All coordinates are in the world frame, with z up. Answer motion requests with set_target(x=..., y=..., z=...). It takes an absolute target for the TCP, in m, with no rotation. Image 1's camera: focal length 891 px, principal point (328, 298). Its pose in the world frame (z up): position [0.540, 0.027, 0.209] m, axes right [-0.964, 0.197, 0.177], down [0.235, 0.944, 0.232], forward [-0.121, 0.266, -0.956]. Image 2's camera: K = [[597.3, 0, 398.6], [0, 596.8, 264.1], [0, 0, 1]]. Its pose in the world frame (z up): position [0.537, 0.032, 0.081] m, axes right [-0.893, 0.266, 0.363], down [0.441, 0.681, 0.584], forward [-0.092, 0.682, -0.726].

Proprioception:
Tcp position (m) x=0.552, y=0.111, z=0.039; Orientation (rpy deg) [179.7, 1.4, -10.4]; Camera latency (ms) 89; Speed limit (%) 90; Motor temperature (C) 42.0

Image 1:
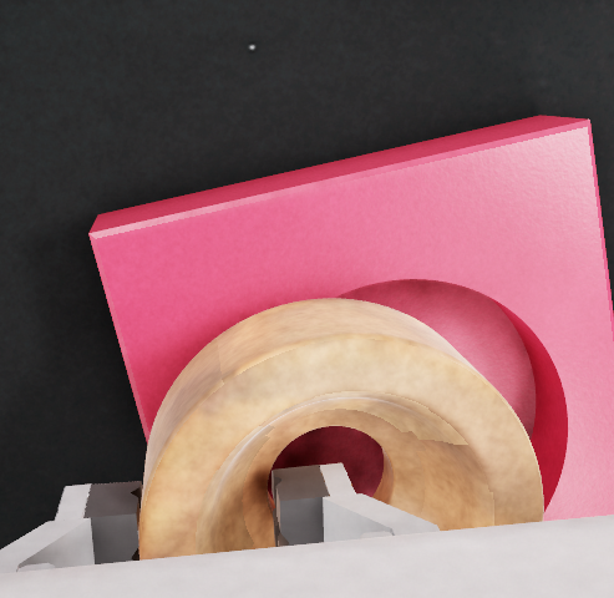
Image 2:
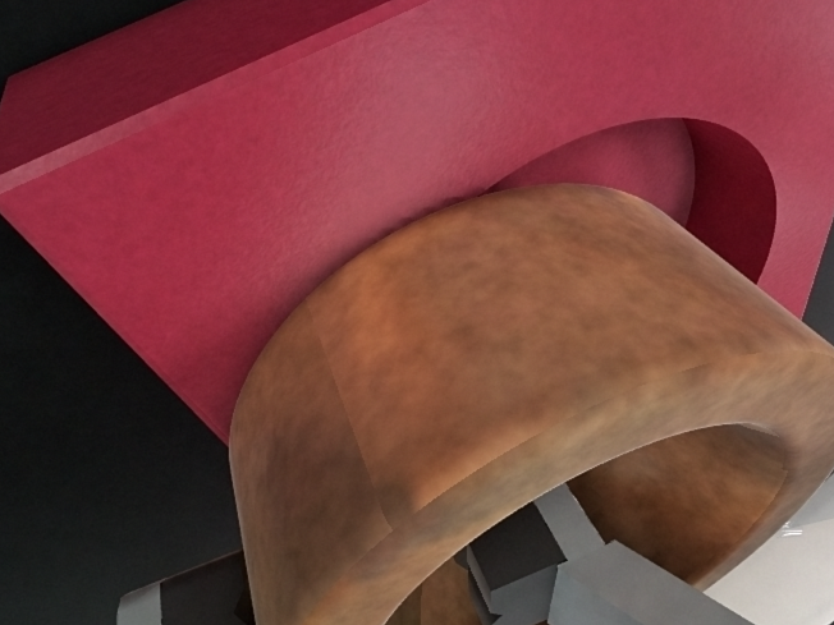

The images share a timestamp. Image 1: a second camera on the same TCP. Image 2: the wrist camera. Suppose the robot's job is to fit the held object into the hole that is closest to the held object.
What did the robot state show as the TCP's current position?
x=0.552, y=0.111, z=0.039
